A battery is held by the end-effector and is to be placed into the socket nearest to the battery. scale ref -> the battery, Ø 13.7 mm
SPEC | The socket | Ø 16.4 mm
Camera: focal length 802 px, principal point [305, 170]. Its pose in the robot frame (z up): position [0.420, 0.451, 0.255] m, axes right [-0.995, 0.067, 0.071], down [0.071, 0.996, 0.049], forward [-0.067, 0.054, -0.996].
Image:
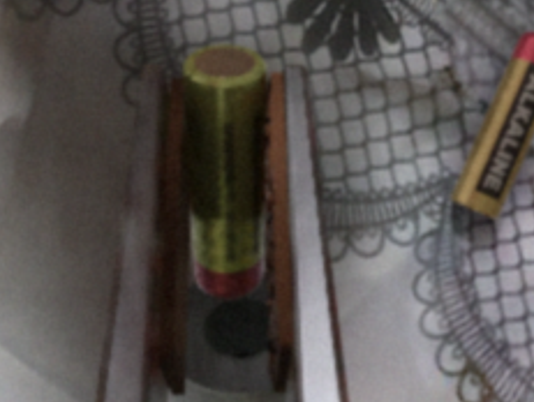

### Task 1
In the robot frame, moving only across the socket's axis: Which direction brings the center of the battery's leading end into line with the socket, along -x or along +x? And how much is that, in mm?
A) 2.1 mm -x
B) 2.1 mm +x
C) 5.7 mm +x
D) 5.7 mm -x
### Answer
A

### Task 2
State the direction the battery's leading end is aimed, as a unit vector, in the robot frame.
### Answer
[0.06, 0.83, -0.55]

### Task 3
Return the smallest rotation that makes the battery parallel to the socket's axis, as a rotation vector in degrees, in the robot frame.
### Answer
[-1, 1, 1]

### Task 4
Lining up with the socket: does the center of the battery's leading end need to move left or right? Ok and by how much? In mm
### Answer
2.1 mm right

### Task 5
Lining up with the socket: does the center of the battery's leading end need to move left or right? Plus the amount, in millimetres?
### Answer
2.1 mm right

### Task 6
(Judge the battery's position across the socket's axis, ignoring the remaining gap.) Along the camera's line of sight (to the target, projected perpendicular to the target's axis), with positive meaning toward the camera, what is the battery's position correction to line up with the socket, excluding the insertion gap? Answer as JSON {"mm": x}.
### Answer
{"mm": -1.0}

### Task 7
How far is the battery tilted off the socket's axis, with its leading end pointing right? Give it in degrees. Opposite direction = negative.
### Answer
-1

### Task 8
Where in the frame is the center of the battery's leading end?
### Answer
[229, 282]

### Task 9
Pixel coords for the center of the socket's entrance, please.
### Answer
[241, 327]

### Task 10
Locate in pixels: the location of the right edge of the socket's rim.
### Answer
[280, 324]

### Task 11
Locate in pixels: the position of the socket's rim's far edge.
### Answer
[240, 298]

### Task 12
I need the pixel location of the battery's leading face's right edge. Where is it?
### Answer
[259, 281]

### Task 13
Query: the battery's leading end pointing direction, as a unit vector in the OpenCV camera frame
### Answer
[-0.04, 0.80, 0.59]

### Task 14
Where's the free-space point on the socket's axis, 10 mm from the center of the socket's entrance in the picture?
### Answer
[240, 294]

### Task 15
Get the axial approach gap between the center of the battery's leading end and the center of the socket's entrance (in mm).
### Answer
14.7

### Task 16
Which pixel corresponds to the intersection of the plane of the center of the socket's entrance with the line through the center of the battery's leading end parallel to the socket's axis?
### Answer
[232, 331]

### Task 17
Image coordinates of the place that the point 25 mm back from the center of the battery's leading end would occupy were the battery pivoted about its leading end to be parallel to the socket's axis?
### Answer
[224, 186]
